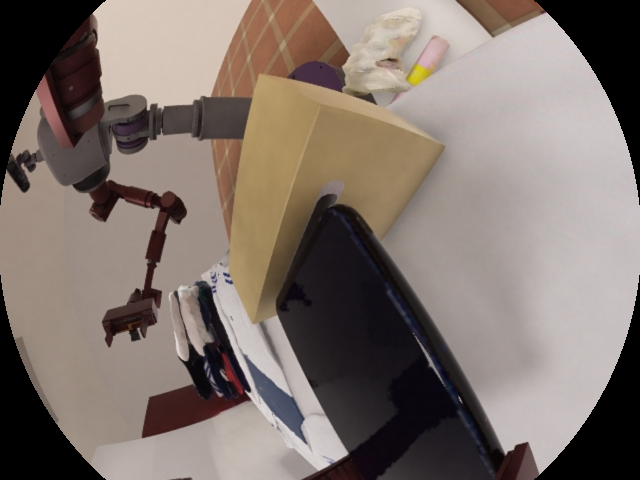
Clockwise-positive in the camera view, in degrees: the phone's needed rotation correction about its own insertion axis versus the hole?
-2°
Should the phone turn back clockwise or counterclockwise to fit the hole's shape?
counterclockwise
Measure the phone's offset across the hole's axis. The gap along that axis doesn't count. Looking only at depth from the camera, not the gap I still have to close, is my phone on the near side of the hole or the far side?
It's on the near side.
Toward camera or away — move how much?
6.1 mm away from the camera.
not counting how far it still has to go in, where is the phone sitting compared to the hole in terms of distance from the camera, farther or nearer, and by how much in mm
nearer, 6.1 mm
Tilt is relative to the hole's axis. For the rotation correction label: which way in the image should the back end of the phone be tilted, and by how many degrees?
Right, 6°
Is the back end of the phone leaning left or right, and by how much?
Left, 6°
